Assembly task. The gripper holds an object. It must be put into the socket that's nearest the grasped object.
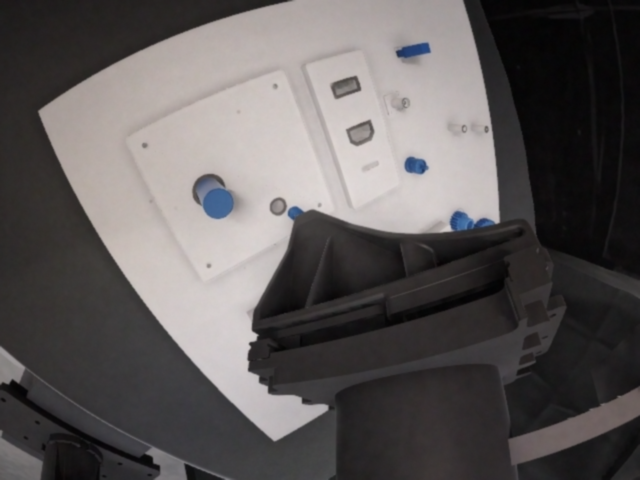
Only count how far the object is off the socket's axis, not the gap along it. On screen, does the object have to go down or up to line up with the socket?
Down
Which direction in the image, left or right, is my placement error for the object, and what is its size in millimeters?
Right, 2.0 mm
